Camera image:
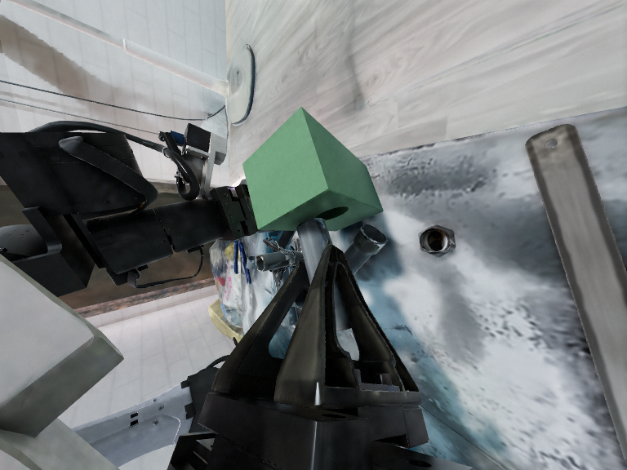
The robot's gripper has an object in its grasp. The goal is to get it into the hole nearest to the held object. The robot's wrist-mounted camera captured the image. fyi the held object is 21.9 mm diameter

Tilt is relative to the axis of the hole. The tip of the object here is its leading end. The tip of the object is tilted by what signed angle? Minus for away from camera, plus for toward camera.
-8°

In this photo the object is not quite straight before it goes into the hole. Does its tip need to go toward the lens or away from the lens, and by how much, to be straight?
Toward the lens, 8°

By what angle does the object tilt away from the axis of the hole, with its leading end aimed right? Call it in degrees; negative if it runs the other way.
0

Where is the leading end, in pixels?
(310, 224)

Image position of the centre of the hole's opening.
(331, 214)

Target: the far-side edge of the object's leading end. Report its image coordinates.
(313, 228)

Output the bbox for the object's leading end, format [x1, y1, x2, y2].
[296, 216, 325, 230]

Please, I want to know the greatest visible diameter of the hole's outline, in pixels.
36 px

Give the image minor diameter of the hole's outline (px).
9 px

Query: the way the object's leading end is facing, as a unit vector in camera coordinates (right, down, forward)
[-0.25, -0.91, 0.33]

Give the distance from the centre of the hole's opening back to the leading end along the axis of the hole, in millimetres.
3 mm

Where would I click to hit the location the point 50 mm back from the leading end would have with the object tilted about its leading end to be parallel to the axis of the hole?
(331, 292)

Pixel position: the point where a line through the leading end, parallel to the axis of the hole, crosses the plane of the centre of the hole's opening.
(309, 220)

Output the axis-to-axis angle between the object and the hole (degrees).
8°
